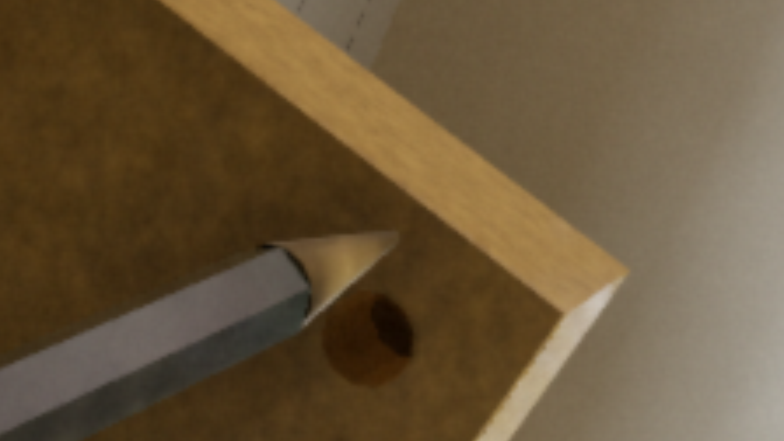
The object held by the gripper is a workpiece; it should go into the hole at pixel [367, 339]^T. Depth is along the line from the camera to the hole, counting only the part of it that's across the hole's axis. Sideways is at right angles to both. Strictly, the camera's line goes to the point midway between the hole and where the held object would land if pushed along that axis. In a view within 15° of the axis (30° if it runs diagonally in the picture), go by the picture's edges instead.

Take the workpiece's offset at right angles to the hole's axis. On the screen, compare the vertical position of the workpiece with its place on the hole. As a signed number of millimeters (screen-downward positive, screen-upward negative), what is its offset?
-6 mm

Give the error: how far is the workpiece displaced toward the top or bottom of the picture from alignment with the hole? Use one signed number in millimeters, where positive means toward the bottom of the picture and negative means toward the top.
-6 mm

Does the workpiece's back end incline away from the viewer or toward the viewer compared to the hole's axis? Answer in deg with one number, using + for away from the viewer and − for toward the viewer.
16

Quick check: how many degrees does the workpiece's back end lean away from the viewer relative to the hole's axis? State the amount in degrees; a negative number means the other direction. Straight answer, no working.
16

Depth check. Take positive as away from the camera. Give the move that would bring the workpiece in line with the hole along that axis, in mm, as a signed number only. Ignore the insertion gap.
+9

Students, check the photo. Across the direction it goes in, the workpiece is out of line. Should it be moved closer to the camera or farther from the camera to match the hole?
Farther
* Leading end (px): (395, 236)
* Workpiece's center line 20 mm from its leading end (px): (240, 307)
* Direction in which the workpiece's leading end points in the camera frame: [0.54, -0.14, 0.83]
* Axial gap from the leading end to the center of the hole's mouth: 7 mm
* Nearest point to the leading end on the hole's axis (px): (335, 357)
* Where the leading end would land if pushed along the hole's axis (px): (425, 223)
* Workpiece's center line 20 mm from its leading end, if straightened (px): (299, 277)
